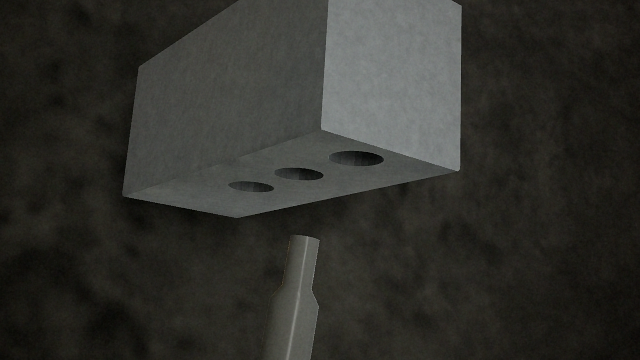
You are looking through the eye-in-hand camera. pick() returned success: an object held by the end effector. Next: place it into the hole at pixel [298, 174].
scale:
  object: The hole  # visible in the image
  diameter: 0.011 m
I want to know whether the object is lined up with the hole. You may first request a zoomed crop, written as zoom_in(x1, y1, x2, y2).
zoom_in(180, 60, 480, 360)
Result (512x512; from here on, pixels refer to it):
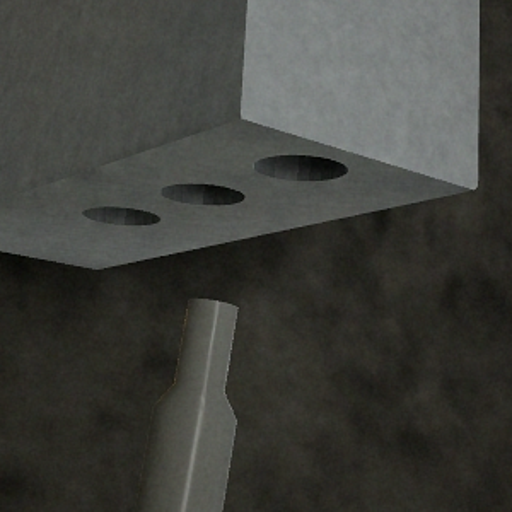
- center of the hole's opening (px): (202, 194)
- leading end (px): (213, 303)
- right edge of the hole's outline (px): (245, 197)
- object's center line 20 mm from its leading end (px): (184, 472)
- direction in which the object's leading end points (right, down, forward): [0.16, -0.96, 0.22]
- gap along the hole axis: 15 mm
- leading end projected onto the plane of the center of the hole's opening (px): (221, 180)
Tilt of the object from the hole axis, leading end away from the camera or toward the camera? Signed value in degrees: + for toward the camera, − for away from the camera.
2
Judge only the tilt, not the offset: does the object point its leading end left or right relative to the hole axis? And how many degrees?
right, 6°
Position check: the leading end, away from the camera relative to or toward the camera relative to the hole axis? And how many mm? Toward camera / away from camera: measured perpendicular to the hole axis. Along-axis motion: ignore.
toward, 8 mm
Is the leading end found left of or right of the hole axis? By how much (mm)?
right, 2 mm
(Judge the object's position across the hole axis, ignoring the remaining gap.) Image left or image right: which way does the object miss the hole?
Image right
